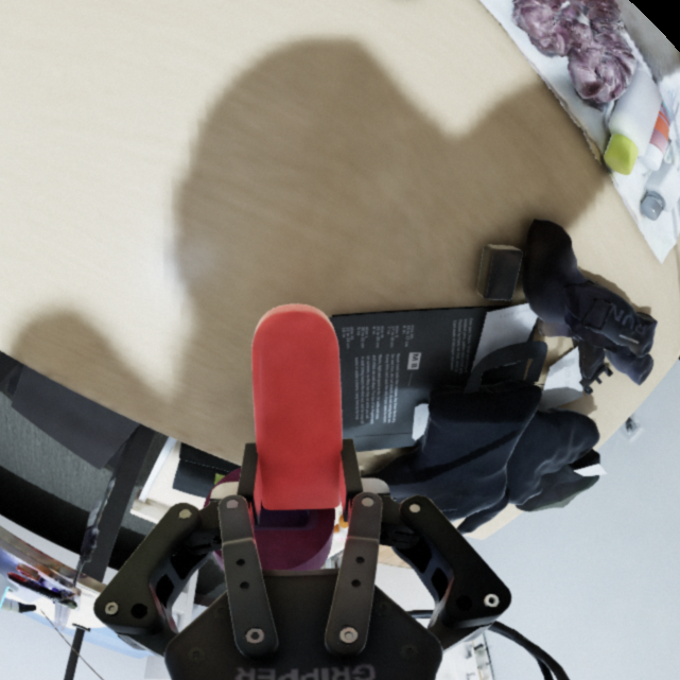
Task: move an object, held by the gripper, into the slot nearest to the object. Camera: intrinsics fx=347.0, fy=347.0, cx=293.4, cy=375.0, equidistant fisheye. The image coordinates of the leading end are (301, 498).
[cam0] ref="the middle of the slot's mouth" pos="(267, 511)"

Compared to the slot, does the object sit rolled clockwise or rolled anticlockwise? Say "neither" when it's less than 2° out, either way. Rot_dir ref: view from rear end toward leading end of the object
neither
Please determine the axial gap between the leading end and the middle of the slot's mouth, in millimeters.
13.2
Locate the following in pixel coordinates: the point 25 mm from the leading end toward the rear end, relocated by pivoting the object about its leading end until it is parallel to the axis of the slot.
(300, 469)
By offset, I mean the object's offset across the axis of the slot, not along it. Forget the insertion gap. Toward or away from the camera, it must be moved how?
Away from the camera
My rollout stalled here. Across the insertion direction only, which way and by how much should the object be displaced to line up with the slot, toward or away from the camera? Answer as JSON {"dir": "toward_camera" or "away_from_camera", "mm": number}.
{"dir": "away_from_camera", "mm": 1.8}
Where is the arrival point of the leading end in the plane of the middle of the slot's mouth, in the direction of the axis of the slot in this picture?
(301, 510)
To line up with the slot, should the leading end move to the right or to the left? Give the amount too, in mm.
19.6 mm left
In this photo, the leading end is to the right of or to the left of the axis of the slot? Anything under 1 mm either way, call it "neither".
Right
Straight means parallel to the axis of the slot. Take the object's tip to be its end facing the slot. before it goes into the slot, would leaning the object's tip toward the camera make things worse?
yes
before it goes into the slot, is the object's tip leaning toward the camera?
yes
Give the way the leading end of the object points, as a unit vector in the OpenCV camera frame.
[0.03, 0.88, 0.47]
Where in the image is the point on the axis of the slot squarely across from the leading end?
(265, 498)
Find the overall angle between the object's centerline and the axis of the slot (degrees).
7
